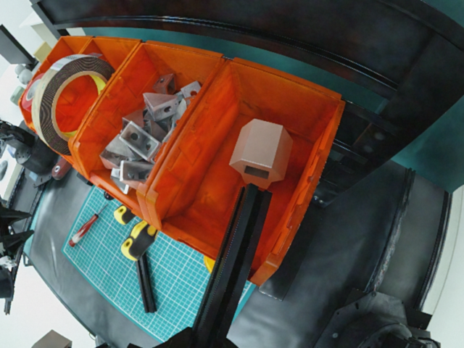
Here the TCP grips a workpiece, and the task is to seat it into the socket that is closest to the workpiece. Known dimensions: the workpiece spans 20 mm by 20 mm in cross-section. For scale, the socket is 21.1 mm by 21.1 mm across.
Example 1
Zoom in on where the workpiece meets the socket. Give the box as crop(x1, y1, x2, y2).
crop(180, 150, 330, 300)
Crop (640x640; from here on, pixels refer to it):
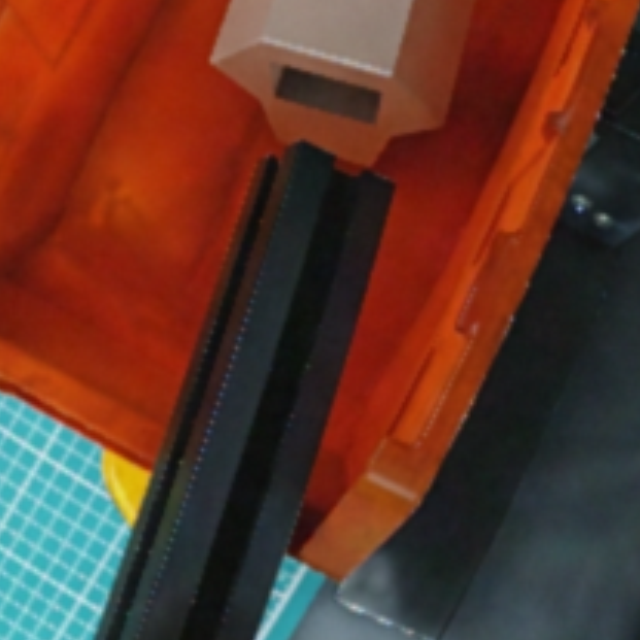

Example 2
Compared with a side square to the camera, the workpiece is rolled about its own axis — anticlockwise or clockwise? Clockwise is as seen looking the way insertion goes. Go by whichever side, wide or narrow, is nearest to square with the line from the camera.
Clockwise

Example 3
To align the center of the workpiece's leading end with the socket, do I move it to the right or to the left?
Left

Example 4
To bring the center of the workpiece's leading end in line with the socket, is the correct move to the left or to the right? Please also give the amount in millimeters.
Left, 4 mm

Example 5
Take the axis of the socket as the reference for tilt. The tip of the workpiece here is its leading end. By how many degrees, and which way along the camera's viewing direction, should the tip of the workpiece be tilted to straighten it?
6° toward the camera

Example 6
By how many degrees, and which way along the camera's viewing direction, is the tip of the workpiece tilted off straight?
6° away from the camera

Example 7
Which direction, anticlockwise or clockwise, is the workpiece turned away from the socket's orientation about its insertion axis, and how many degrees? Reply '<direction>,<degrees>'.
clockwise,27

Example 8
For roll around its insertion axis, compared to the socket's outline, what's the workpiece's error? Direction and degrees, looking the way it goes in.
Clockwise 27°

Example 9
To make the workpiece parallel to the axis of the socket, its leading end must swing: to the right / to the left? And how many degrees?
0°
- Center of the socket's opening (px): (324, 94)
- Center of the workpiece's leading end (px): (324, 172)
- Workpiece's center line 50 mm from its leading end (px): (240, 440)
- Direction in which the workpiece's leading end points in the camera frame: [0.31, -0.88, 0.36]
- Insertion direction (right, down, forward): [0.31, -0.91, 0.26]
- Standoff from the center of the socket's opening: 15 mm
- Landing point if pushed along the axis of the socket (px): (347, 97)
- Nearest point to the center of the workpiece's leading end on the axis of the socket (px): (302, 168)
